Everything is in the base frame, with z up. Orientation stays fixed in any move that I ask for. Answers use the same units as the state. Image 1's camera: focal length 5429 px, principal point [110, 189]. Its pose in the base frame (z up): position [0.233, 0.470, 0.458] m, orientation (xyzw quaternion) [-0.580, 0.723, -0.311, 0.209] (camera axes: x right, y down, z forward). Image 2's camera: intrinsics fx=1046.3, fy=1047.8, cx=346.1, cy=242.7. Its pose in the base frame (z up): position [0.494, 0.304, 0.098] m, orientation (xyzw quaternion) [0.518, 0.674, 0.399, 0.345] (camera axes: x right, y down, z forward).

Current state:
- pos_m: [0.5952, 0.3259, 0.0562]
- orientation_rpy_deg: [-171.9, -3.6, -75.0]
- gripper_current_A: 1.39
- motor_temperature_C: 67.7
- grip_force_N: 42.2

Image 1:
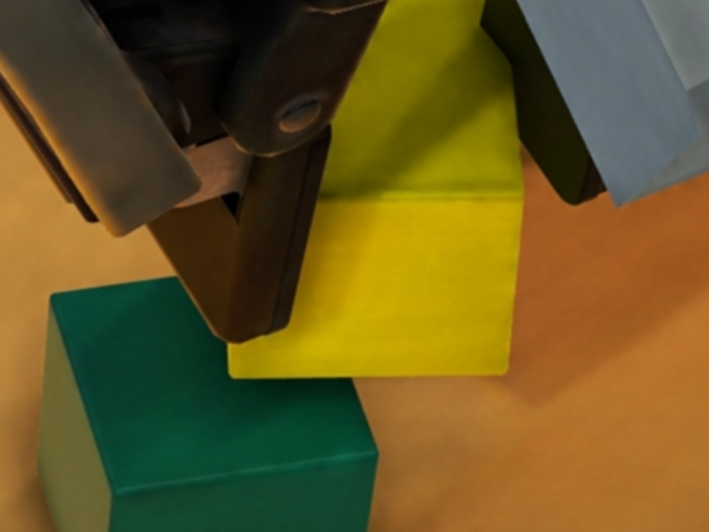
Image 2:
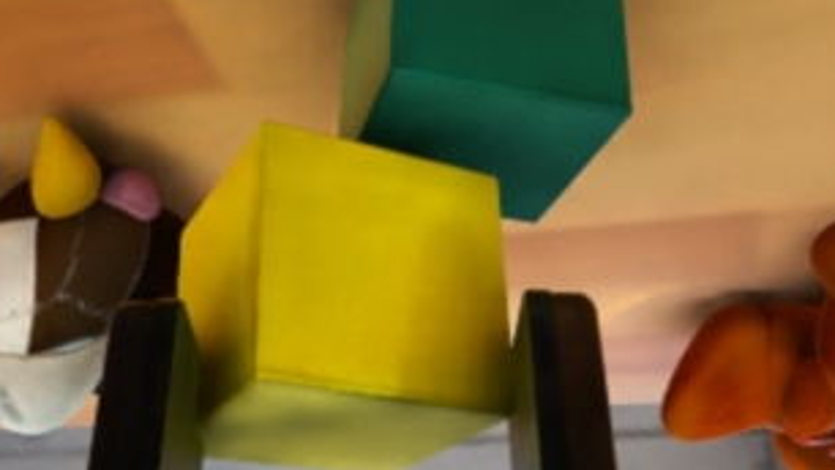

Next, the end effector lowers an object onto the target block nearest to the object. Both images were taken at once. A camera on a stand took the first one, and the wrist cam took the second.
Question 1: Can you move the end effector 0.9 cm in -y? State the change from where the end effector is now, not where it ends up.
[0.0000, -0.0090, 0.0000]
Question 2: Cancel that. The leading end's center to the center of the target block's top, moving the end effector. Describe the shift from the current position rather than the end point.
[-0.0036, 0.0167, -0.0078]
